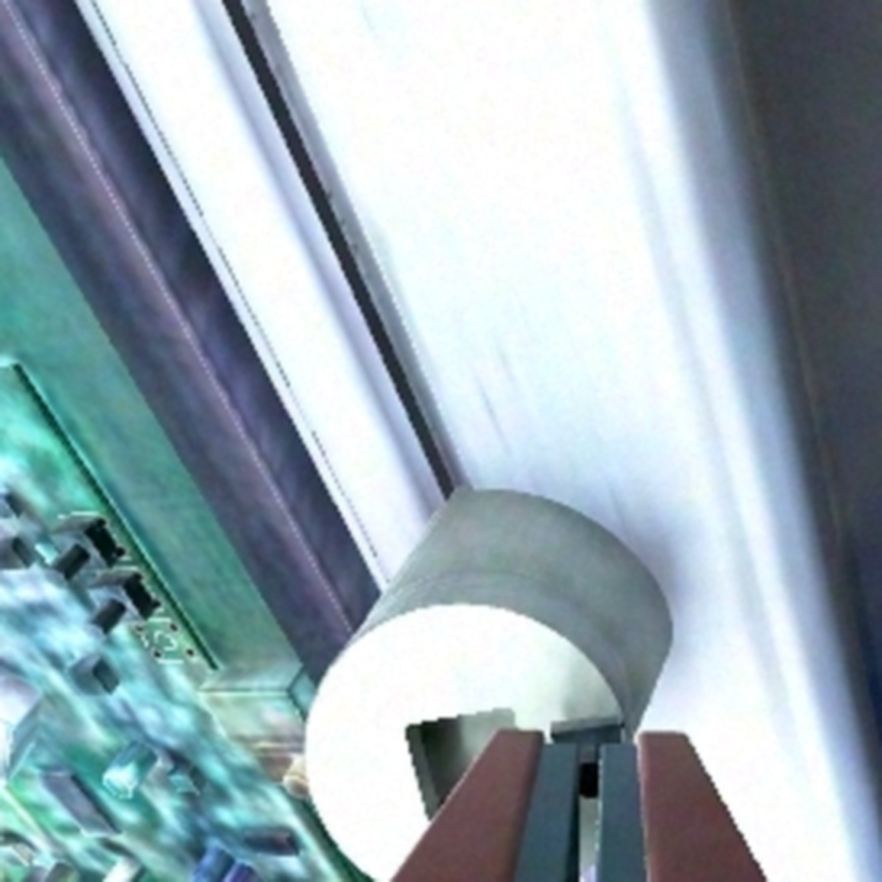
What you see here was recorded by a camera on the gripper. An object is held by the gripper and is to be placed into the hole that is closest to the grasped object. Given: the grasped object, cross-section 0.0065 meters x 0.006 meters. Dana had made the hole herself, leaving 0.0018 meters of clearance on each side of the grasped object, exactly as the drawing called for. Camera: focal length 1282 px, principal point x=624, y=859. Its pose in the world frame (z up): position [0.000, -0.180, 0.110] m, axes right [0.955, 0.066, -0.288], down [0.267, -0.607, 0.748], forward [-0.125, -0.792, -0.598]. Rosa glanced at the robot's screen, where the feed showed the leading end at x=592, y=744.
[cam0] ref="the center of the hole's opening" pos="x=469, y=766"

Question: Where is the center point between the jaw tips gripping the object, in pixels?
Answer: x=589, y=858
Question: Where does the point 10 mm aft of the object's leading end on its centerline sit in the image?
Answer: x=590, y=778
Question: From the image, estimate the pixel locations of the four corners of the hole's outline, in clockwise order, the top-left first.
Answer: x=402, y=725, x=512, y=706, x=534, y=805, x=427, y=823
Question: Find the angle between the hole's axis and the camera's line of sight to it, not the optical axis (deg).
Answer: 20°
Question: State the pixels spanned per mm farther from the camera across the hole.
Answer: 10.3
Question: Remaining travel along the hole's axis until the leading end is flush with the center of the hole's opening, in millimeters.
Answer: 1.1 mm
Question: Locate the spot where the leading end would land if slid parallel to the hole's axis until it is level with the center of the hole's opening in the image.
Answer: x=592, y=740
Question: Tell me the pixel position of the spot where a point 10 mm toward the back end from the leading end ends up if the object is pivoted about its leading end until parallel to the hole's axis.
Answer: x=590, y=782
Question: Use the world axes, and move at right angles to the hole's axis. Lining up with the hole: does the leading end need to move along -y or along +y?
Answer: -y
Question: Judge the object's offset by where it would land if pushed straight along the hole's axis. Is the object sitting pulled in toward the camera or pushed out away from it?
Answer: Pulled in toward the camera, 4.7 mm.
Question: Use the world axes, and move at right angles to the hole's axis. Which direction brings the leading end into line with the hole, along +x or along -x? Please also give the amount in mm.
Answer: -x, 10.3 mm
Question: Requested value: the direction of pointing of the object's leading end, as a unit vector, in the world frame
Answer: [-0.22, -0.52, -0.83]
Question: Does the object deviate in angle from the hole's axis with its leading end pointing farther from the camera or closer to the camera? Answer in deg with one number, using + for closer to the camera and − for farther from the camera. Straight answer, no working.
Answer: -2
